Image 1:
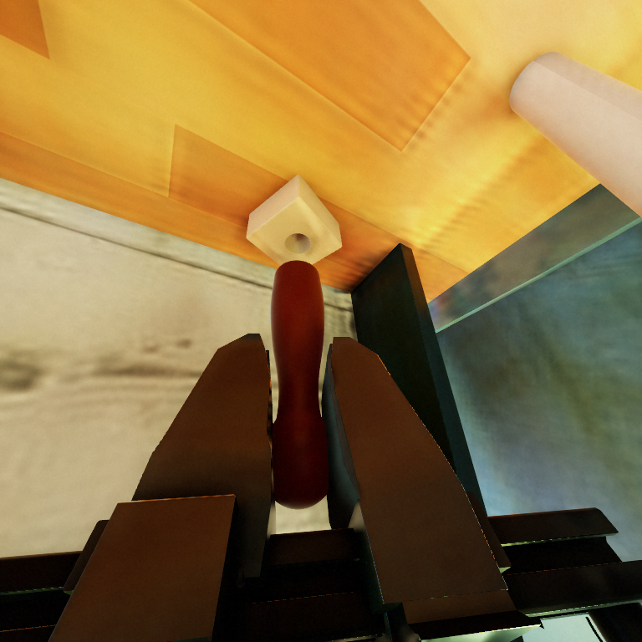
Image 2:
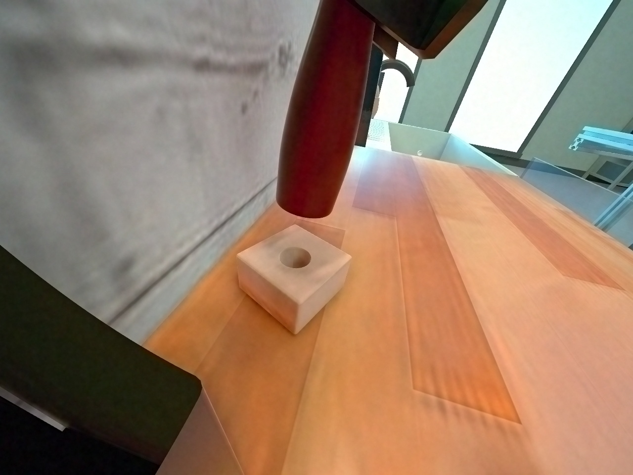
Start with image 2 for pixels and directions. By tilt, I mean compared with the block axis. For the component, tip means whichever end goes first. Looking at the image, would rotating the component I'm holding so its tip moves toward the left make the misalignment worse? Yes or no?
Yes
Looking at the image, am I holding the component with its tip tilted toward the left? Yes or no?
Yes
